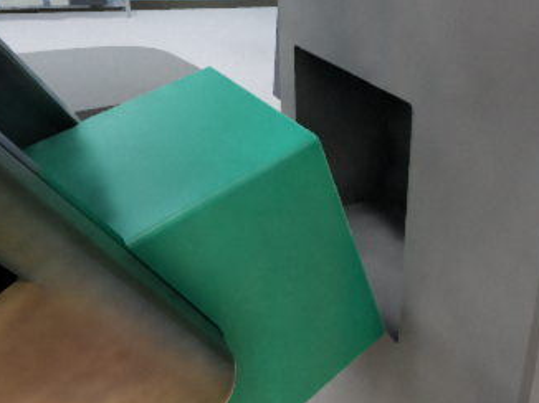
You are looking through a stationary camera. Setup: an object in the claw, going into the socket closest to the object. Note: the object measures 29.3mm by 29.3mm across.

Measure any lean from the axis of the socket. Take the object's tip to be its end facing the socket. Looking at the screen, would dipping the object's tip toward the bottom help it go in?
Yes
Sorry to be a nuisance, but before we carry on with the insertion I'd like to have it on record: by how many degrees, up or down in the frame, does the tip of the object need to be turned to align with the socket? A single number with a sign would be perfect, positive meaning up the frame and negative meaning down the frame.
-18°
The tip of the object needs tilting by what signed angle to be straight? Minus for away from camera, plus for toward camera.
-5°
